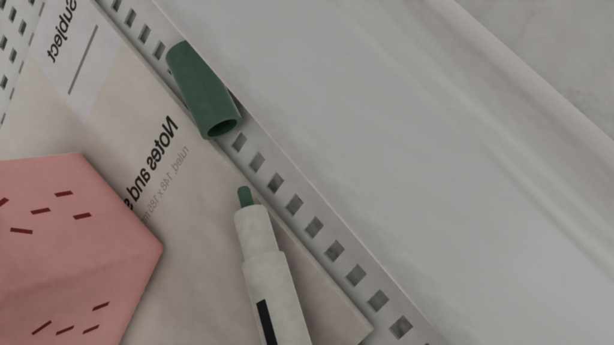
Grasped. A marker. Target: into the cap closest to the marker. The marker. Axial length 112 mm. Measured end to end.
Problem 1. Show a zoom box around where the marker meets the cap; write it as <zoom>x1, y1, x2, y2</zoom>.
<zoom>130, 90, 360, 320</zoom>
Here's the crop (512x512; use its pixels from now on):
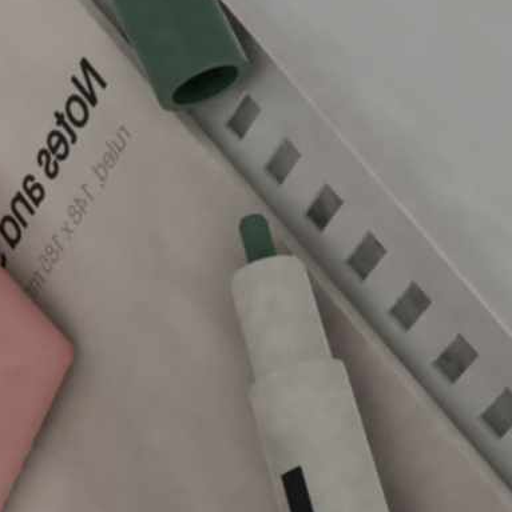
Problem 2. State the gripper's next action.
Swing the marker's rear end 9° right and 11° away from the camera, pivoting on its leading end. Move the marker 2 mm right and 6 mm away from the camera. Then guide it straight in.
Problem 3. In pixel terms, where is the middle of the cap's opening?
[205, 85]
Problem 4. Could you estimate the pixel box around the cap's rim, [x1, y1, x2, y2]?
[172, 65, 238, 104]
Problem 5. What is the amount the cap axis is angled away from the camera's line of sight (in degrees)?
69°
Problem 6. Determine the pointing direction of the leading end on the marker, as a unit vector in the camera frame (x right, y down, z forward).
[-0.30, -0.86, 0.42]
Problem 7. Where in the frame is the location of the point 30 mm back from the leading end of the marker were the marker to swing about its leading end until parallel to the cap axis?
[352, 422]
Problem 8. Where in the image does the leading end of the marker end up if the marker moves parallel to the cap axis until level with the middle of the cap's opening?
[183, 78]
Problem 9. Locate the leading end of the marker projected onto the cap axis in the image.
[271, 217]
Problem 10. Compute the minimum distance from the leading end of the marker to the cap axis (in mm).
6 mm
